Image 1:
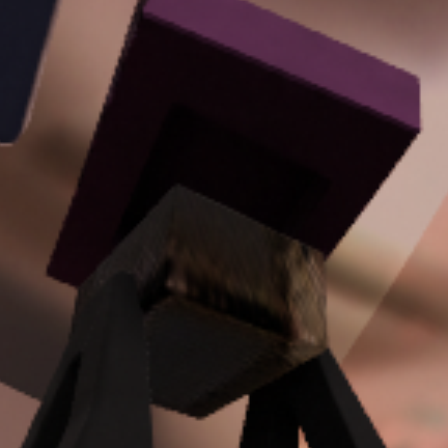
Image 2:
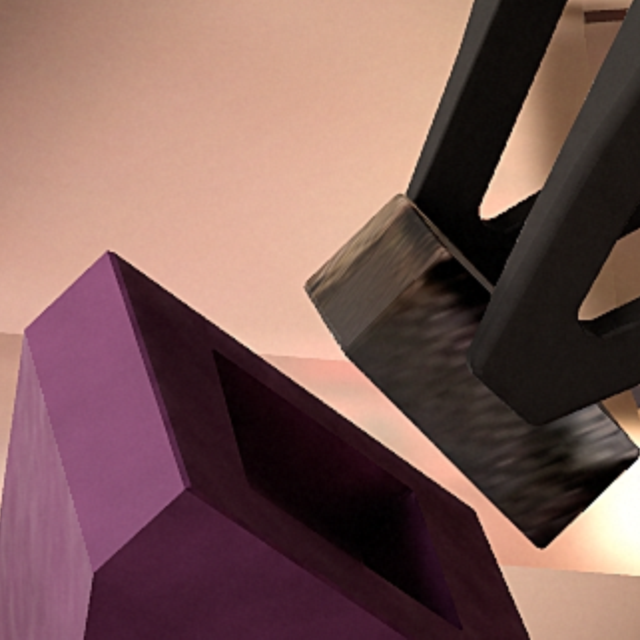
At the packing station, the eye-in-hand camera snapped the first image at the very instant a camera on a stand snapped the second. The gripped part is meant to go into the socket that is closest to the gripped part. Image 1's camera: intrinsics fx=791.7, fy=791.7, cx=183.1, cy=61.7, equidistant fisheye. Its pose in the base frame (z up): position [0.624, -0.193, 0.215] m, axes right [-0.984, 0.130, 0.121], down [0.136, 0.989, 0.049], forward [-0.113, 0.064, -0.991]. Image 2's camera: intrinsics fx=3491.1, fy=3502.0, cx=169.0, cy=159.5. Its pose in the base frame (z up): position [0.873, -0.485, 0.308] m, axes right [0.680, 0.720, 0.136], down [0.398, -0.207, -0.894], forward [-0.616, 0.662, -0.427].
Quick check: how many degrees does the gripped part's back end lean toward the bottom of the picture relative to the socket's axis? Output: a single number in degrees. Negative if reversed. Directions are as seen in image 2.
-1.0
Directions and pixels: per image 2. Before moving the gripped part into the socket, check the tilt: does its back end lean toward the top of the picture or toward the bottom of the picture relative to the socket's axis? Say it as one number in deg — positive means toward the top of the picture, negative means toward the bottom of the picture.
1.0
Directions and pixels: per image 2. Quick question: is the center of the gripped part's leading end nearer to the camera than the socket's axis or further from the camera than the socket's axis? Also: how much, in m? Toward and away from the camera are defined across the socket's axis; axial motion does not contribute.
Nearer, 0.0008 m
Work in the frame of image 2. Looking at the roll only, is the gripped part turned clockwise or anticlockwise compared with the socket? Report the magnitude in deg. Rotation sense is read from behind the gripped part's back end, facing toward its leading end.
Clockwise, 10.9°
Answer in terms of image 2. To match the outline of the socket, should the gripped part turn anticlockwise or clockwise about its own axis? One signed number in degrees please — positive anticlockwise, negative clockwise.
10.9
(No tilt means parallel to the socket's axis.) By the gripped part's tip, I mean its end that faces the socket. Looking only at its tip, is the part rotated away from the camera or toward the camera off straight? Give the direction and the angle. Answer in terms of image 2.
Toward the camera, 11.3°
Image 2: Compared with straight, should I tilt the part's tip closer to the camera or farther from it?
Farther from the camera.
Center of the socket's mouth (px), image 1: (213, 215)
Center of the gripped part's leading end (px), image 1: (194, 270)
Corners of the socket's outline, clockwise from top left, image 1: (172, 101), (340, 171), (246, 306), (106, 250)
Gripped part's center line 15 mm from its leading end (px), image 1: (186, 340)
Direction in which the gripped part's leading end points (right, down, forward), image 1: [0.10, -0.68, 0.73]
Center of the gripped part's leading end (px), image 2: (417, 417)
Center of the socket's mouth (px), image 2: (335, 489)
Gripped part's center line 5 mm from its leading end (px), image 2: (443, 393)
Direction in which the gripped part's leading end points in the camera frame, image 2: [-0.72, 0.69, 0.08]
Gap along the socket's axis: 0.0161 m
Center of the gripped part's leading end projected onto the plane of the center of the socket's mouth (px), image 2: (335, 491)
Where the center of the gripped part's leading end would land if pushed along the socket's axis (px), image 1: (210, 213)
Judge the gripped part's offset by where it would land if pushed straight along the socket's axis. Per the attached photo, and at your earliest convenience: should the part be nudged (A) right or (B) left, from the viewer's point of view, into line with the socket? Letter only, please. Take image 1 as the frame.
A
